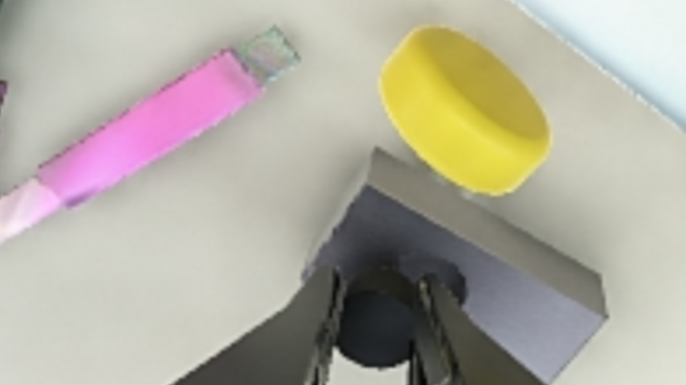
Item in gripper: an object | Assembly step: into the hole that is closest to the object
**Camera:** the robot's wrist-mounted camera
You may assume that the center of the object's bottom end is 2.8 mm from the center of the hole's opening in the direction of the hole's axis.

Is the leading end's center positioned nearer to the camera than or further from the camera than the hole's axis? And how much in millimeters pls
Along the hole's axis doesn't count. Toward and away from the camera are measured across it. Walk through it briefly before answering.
Leading end at [382, 295], hole at [423, 289]
Gap along the axis ≈ 2.8 mm
Pushed straight in, it lands at [383, 288]
Its miss has a component of 6.0 px further from the camera
Scale that way ≈ 3.28 px/mm
Offset = 6.0 / 3.28 = 1.8 mm
=> Further, 1.8 mm
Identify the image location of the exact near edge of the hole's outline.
[429, 252]
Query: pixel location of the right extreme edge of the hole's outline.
[467, 297]
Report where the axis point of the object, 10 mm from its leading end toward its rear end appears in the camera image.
[375, 325]
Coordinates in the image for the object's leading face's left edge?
[344, 288]
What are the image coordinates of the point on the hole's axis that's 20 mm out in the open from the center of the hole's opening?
[416, 350]
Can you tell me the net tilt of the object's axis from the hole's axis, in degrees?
1 deg
